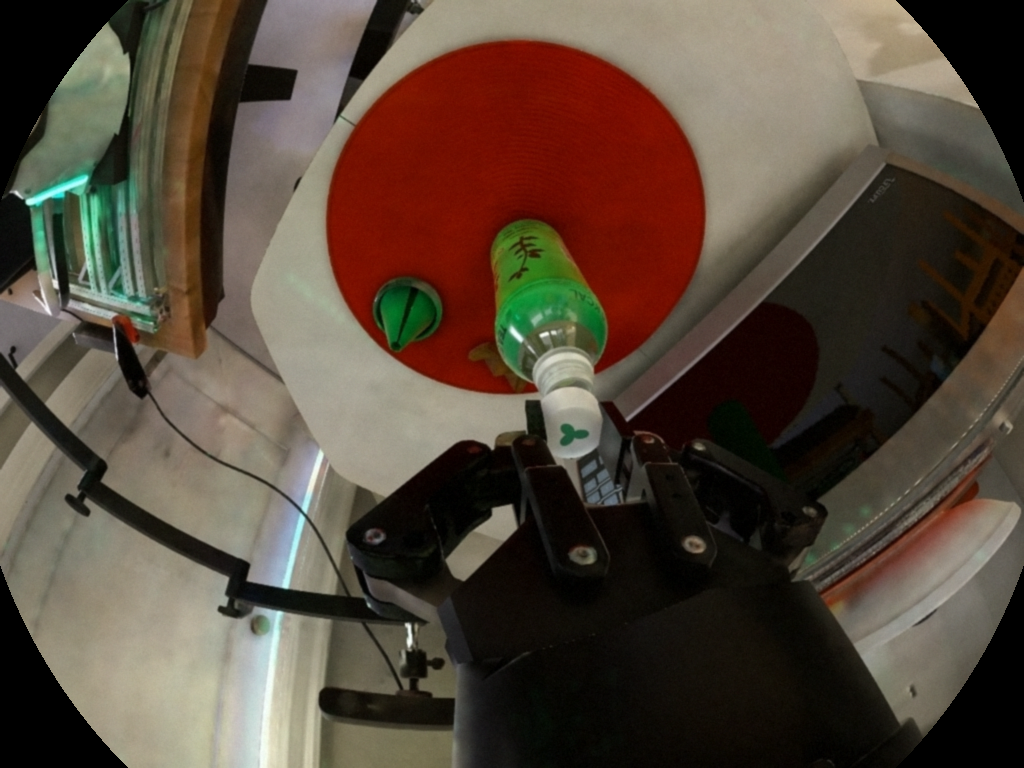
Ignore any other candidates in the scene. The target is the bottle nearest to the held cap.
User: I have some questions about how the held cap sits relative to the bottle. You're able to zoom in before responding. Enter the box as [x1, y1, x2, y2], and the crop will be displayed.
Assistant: [510, 370, 630, 490]
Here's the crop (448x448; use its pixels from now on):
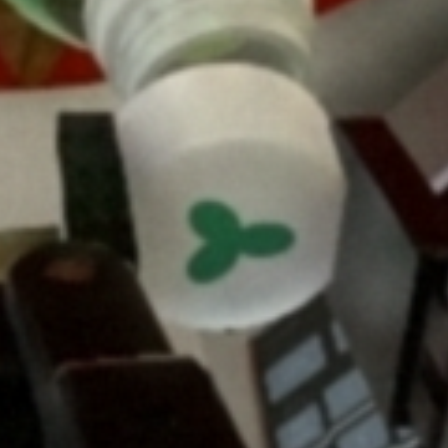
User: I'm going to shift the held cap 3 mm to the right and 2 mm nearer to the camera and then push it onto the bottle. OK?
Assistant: Not yet. Tilt the held cap's tail end 9 deg further from the camera, pivoting on its leading end. Then make that move, and guide it straight on.
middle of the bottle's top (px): [225, 101]
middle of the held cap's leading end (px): [215, 160]
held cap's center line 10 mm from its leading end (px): [225, 208]
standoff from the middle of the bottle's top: 8 mm
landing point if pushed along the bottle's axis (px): [204, 118]
